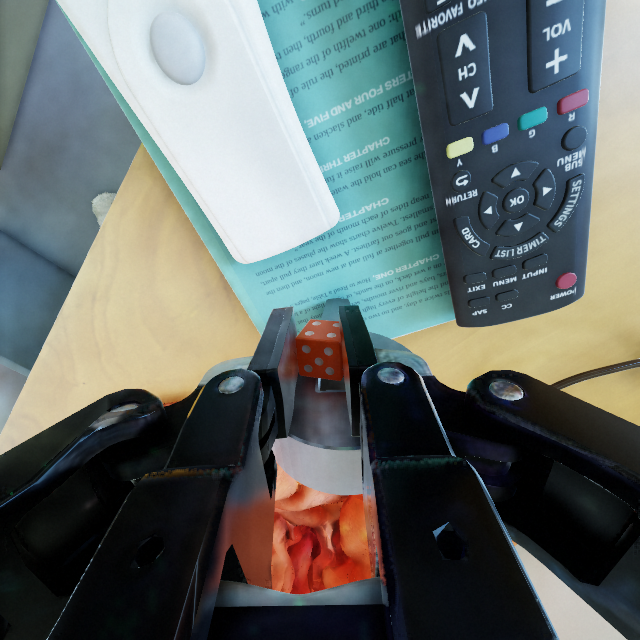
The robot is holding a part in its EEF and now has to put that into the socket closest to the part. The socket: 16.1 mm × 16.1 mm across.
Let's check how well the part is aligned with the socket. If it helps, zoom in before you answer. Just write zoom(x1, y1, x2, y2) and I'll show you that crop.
zoom(230, 270, 390, 430)
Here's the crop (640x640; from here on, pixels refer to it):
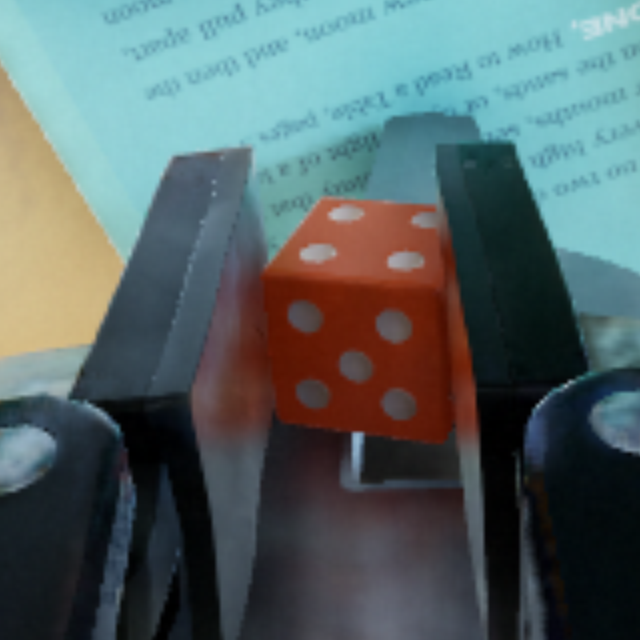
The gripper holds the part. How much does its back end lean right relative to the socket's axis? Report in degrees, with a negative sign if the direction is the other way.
-1
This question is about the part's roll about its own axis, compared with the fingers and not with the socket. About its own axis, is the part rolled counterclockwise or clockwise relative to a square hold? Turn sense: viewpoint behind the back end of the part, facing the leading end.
clockwise
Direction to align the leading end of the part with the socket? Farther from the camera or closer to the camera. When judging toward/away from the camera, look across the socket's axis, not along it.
closer
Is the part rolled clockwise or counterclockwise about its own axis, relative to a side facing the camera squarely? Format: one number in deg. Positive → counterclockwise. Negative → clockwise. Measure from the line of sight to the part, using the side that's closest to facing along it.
-19
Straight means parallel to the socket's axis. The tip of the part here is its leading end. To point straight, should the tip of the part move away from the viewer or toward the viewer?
away
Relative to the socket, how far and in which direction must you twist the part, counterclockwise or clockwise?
Twist it 16° counterclockwise.
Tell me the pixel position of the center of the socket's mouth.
(447, 413)
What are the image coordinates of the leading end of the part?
(384, 387)
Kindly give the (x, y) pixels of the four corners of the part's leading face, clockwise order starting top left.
(331, 334), (484, 351), (446, 449), (275, 425)
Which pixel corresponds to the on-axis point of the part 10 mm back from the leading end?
(376, 287)
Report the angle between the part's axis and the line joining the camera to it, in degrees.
56
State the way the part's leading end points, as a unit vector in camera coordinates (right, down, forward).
[0.07, 0.90, 0.42]
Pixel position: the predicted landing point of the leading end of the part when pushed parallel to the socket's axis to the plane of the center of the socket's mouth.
(384, 395)
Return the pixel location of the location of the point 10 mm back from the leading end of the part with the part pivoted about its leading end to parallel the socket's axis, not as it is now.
(378, 292)
